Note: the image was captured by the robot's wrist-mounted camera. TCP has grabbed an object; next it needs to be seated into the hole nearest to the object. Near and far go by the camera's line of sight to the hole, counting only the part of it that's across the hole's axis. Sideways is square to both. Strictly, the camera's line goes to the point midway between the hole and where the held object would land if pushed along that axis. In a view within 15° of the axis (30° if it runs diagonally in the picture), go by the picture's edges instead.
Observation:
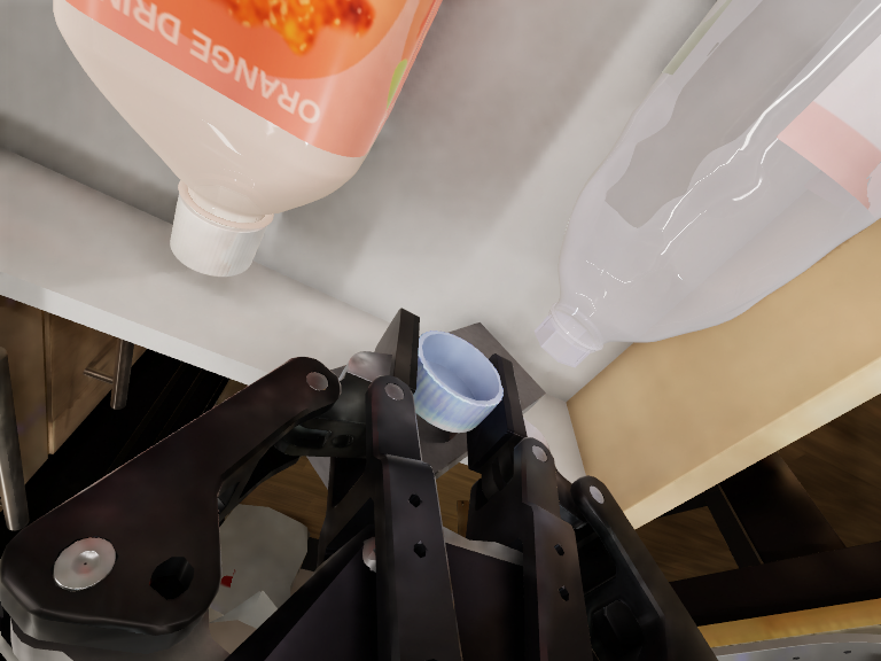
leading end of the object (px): [438, 394]
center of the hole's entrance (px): [424, 406]
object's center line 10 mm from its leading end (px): [454, 374]
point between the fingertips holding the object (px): [444, 352]
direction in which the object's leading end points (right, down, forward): [-0.51, 0.72, 0.47]
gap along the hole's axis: 26.4 mm
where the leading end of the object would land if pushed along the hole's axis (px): [404, 436]
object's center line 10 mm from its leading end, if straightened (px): [453, 375]
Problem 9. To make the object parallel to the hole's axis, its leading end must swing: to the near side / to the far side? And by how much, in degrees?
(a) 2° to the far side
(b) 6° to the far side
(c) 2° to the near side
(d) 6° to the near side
b
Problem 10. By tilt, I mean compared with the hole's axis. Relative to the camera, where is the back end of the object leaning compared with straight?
Away from the camera
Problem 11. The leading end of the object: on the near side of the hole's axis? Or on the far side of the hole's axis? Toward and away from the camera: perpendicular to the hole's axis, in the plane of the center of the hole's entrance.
near side
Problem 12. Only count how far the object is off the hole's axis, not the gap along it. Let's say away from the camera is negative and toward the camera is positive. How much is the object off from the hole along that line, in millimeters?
+19.6 mm
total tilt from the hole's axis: 6°
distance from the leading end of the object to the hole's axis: 19.7 mm
